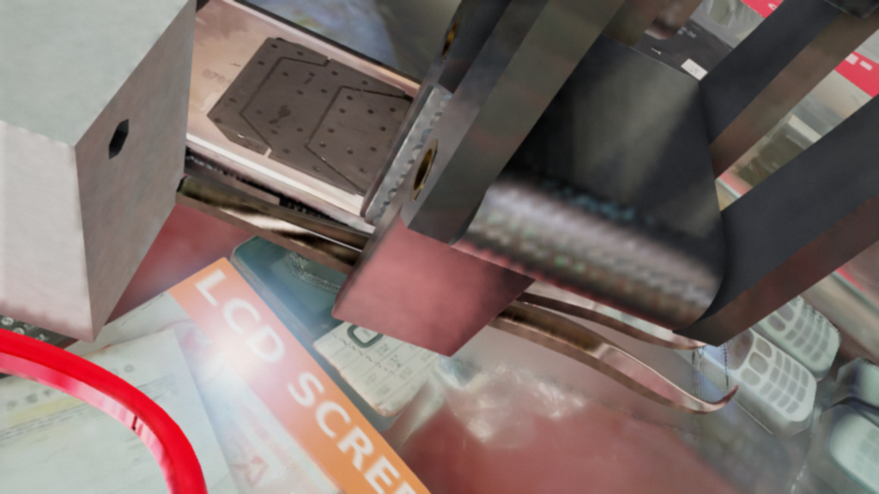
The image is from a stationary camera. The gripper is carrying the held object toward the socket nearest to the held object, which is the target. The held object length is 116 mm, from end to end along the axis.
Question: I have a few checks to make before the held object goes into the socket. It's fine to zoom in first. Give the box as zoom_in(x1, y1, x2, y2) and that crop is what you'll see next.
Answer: zoom_in(40, 0, 400, 360)
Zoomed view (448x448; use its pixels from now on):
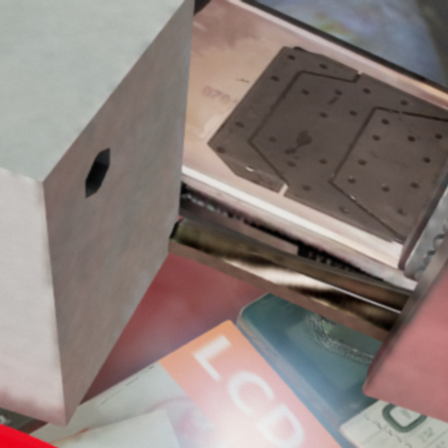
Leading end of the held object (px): (173,234)
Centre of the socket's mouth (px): (97,172)
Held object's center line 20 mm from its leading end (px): (307,280)
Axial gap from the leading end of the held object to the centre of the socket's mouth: 13.4 mm
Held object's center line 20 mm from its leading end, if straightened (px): (307,281)
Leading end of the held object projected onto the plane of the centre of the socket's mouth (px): (81,201)
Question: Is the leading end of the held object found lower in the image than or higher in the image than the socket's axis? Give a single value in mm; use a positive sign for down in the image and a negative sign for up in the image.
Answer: 4.7
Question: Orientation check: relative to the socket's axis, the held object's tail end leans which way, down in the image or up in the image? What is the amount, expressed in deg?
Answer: 0 degrees
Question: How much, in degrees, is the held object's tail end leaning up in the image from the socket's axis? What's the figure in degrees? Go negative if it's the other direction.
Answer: 0
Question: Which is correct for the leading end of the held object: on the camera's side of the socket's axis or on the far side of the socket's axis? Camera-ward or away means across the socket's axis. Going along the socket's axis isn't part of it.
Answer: Camera's side
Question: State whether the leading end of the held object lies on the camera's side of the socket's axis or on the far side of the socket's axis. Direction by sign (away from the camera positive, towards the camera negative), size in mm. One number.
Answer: -2.4
